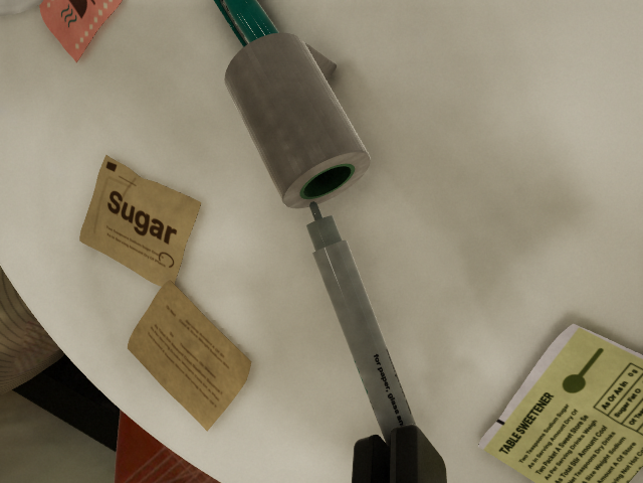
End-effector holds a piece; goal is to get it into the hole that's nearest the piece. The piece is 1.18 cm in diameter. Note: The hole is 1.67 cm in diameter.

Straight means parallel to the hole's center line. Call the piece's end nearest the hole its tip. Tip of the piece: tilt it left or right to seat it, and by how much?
Left by 7°
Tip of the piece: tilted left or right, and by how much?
Right by 7°
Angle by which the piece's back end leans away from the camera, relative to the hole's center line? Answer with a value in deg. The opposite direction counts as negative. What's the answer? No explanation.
11
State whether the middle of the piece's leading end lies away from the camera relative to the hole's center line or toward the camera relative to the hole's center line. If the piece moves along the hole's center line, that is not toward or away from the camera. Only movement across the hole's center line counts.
Away
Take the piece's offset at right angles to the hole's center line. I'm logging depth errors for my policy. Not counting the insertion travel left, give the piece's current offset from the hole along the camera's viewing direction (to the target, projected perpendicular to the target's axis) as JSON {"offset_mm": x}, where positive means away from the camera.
{"offset_mm": 2}
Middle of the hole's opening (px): [327, 182]
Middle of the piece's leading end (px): [312, 201]
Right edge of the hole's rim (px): [350, 169]
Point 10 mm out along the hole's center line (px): [341, 208]
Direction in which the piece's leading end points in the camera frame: [-0.36, -0.93, 0.07]
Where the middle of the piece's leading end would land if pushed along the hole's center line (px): [308, 195]
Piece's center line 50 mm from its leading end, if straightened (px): [386, 345]
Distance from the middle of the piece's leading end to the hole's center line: 8 mm
